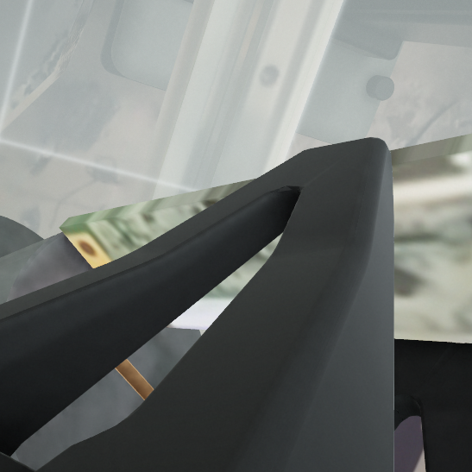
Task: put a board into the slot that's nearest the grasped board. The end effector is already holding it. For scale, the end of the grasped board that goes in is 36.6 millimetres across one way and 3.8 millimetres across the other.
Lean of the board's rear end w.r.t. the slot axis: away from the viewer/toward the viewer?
toward

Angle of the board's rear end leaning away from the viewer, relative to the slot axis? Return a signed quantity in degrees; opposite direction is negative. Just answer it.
-16

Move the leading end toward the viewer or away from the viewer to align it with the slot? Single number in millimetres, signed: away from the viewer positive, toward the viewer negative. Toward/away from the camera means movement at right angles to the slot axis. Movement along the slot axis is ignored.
1.5

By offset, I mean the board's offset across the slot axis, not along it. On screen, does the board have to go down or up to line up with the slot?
Down

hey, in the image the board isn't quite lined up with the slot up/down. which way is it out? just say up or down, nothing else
up

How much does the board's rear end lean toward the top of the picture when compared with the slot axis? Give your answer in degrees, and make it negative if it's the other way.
-11

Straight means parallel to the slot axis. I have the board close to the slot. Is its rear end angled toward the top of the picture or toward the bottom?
Bottom
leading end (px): (106, 274)
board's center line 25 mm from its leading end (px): (167, 270)
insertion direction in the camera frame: [-0.84, 0.32, 0.44]
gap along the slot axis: 2.6 mm
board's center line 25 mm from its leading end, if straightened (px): (182, 246)
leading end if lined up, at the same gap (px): (134, 368)
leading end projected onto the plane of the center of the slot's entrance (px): (98, 276)
